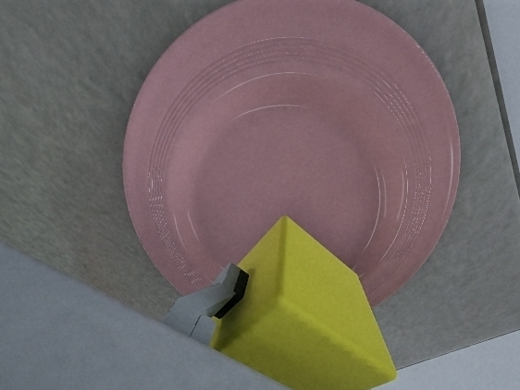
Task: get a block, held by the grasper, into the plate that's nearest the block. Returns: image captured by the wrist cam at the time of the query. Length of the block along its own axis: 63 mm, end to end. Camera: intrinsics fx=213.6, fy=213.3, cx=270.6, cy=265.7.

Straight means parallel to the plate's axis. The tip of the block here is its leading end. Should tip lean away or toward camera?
away
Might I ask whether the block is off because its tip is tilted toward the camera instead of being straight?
Yes
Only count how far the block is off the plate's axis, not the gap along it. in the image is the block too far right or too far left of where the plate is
too far right
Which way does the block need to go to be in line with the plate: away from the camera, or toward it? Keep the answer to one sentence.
It needs to go toward the camera.
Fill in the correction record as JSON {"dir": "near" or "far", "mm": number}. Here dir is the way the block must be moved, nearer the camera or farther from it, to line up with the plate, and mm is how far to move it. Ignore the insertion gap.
{"dir": "near", "mm": 24}
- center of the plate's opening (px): (283,228)
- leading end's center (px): (288,276)
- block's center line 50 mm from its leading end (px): (286,347)
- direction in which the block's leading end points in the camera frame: [0.08, -0.57, 0.81]
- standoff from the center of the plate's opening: 20 mm
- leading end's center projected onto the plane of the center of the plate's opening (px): (287,259)
